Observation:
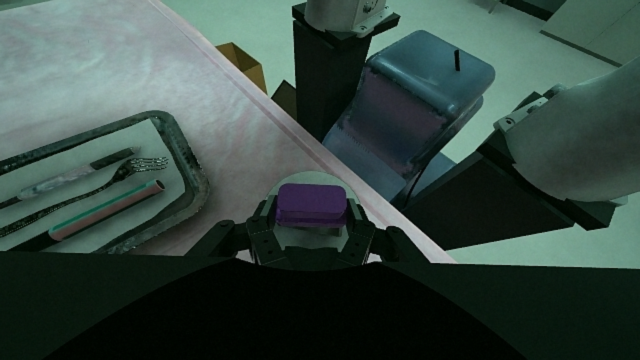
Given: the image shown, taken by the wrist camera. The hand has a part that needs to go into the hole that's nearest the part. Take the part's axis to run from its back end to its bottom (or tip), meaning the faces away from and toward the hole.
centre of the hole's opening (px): (312, 215)
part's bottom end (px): (311, 211)
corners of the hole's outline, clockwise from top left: (286, 195), (344, 206), (341, 237), (277, 225)
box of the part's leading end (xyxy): [277, 194, 343, 228]
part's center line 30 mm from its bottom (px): (312, 201)
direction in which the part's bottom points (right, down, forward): [-0.07, 0.43, 0.90]
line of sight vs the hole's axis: 16.6°
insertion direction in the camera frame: [-0.07, 0.46, 0.89]
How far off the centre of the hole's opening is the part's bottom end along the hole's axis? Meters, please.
Hard to tell at this size: roughly 0.0000 to 0.0150 m. A closer look would help.
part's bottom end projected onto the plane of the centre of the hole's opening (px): (310, 214)
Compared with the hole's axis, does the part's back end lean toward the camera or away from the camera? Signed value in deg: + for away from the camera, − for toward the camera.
-1.8
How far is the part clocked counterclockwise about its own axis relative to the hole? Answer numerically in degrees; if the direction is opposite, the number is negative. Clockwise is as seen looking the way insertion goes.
8.3
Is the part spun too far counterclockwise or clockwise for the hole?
Counterclockwise
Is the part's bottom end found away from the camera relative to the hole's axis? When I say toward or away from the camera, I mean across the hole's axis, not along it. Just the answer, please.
yes
